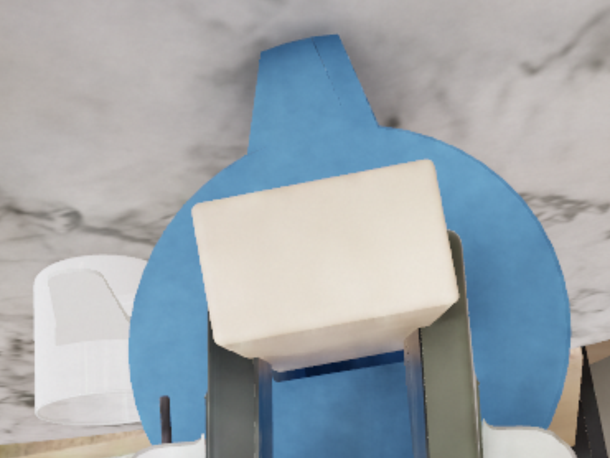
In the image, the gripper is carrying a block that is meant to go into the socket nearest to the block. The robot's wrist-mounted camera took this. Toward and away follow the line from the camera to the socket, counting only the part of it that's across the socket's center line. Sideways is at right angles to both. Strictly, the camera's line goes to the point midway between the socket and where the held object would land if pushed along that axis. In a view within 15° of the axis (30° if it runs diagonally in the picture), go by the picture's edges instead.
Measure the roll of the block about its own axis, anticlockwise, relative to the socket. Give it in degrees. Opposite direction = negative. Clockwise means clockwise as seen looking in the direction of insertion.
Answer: 2

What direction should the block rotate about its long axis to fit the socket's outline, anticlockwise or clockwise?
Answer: clockwise

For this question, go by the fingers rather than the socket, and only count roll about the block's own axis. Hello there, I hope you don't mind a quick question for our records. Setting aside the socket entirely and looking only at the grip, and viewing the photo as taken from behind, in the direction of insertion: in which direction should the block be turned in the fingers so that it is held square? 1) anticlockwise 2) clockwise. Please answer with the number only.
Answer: 2

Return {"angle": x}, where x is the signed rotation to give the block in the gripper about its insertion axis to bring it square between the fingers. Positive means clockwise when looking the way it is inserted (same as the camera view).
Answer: {"angle": 8}

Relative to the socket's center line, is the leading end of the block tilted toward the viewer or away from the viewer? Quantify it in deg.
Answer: away, 14°

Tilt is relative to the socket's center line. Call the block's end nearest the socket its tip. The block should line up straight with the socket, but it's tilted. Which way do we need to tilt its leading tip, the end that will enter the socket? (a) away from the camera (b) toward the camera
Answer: b

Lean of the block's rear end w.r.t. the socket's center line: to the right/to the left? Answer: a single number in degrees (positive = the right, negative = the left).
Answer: 2

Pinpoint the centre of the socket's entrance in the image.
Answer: (337, 328)

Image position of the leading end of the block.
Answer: (334, 323)

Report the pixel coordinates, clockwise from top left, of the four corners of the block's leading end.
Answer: (262, 296), (392, 272), (406, 349), (276, 373)

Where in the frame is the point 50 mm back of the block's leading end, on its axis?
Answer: (328, 286)

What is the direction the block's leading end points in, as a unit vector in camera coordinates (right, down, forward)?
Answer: [0.06, 0.03, 1.00]

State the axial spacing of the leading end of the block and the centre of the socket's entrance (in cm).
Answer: 0.37 cm

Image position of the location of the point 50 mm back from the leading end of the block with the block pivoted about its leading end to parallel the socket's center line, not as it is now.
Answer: (274, 216)

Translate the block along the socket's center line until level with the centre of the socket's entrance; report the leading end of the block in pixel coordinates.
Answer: (337, 328)
